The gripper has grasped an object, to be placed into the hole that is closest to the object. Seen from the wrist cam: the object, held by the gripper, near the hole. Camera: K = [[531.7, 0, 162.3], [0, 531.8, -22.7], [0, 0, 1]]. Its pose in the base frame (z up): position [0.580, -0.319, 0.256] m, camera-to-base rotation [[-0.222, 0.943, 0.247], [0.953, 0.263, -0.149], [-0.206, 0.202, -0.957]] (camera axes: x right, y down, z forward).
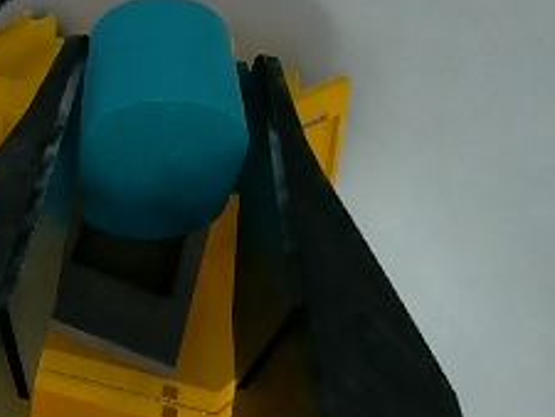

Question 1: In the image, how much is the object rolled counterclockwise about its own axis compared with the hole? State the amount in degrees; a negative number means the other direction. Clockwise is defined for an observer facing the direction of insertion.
+19

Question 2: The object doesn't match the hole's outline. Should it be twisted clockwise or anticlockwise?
clockwise

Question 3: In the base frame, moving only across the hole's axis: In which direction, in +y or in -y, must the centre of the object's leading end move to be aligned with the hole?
-y

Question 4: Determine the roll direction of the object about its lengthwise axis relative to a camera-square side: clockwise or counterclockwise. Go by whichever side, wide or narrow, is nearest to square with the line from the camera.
Counterclockwise

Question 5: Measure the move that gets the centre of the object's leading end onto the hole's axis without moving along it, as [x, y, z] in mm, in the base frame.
[-4.9, -4.6, -8.3]

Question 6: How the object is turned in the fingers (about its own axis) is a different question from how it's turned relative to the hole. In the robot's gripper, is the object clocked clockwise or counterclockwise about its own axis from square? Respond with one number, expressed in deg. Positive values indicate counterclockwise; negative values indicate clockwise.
+6

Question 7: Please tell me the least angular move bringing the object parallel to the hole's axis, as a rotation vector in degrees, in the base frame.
[0, 4, 0]

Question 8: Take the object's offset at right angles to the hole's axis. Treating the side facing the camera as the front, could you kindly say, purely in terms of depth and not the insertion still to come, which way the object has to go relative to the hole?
Toward the back

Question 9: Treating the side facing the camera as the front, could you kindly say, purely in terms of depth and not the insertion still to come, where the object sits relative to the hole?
In front of it

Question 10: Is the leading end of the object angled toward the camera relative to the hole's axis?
Yes
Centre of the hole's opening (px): (132, 229)
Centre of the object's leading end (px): (146, 185)
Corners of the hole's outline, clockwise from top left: (101, 170), (195, 203), (169, 298), (64, 258)
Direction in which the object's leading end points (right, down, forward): [-0.10, 0.76, 0.64]
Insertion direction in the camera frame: [-0.09, 0.71, 0.70]

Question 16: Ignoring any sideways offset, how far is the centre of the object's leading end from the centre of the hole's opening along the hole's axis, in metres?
Hard to tell at this size: roughly 0.0480 to 0.0720 m. A closer look would help.
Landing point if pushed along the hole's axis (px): (135, 258)
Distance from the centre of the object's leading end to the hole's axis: 0.0106 m
